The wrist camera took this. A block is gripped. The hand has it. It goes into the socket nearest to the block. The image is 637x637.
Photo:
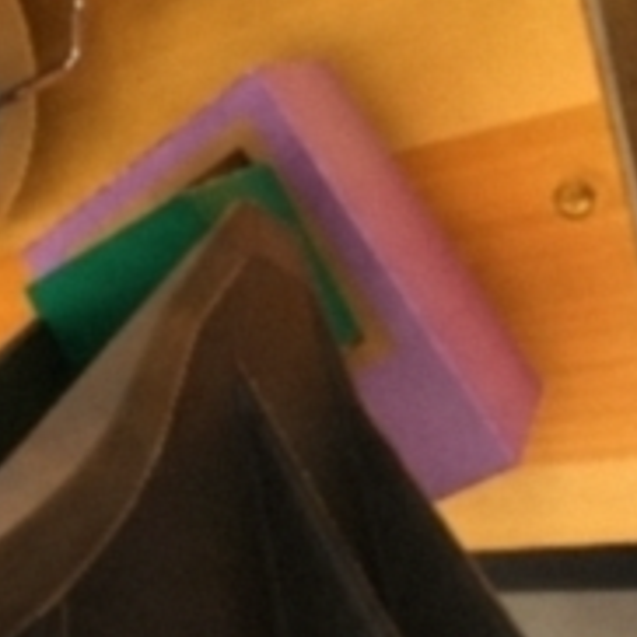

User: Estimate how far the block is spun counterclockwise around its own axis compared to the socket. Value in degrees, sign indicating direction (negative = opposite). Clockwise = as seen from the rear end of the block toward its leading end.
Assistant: -5.1

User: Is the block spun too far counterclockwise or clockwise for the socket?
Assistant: Clockwise

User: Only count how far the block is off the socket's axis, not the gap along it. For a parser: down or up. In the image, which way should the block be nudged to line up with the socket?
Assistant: down

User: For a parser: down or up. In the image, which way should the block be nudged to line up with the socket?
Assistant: down

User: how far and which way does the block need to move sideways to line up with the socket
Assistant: 3.7 mm left

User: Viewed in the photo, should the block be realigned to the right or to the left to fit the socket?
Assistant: Left

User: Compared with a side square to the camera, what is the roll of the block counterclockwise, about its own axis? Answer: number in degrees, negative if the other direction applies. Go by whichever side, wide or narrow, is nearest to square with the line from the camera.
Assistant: -4.9

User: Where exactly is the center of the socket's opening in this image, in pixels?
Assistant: (219, 297)

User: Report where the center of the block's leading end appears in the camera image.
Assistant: (239, 284)

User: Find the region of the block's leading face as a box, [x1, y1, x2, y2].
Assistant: [126, 158, 363, 399]

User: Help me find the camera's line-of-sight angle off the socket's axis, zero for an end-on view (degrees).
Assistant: 29.5 deg

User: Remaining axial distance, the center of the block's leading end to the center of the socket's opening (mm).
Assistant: 0.5 mm

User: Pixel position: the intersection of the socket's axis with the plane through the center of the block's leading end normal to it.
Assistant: (218, 298)

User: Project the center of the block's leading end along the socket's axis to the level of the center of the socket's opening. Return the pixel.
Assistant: (240, 283)
